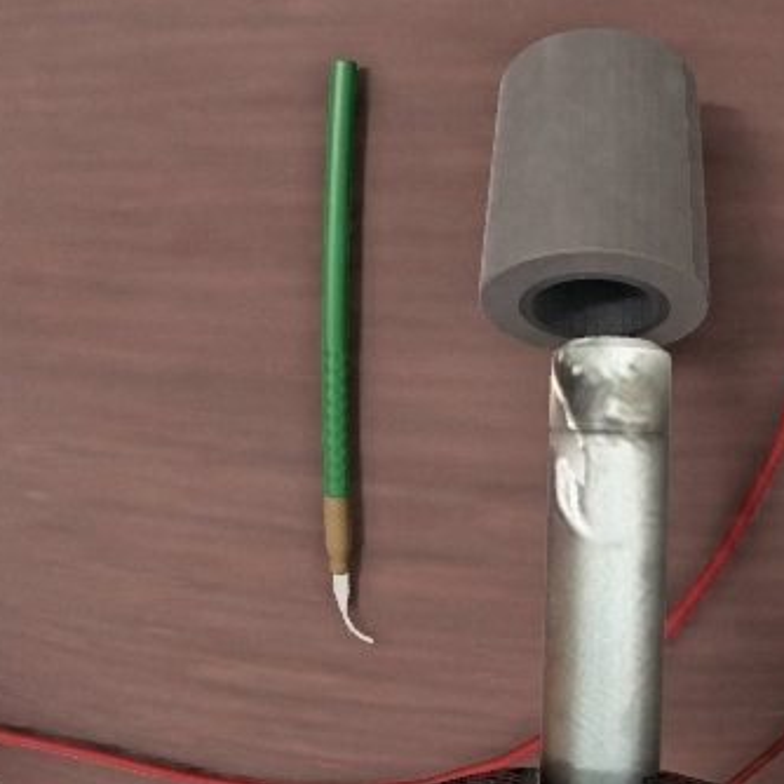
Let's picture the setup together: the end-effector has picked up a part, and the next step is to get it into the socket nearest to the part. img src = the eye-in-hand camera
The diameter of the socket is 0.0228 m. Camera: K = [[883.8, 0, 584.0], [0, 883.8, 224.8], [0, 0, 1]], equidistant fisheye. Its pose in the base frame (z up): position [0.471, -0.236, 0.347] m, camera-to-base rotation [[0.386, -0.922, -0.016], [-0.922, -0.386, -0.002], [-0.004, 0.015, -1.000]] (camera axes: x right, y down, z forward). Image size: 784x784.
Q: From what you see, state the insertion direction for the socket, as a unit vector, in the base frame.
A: [0.78, 0.30, -0.54]
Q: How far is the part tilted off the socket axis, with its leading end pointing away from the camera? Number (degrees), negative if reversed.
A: -17
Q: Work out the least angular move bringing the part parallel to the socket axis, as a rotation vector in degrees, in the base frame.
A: [-6, 15, 0]
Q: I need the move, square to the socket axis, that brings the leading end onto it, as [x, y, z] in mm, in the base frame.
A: [1.3, 4.2, 4.3]
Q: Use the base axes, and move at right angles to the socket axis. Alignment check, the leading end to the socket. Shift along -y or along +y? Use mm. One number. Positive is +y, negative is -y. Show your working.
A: Move right ≈ -3.3 mm, along [0.37, -0.93, 0.02]
Move farther from the camera ≈ -5.2 mm, along [-0.50, -0.22, -0.84]
y: -3.3 × -0.93 + -5.2 × -0.22 = 4.2 mm
Final answer: 4.2
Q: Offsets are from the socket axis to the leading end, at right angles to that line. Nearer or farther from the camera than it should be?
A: farther
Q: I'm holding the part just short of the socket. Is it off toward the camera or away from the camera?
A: It's off away from the camera.
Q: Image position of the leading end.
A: x=612, y=342
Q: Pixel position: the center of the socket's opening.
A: x=594, y=309
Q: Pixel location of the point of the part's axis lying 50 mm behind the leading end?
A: x=604, y=617
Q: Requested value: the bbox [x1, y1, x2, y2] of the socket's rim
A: [530, 278, 657, 336]
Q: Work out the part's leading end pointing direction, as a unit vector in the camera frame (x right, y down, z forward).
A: [0.03, -0.96, 0.27]
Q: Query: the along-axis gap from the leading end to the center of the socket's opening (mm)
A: 4.2 mm
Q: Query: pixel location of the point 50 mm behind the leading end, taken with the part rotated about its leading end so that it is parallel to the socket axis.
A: x=607, y=619
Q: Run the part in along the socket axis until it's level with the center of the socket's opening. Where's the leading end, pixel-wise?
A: x=612, y=322
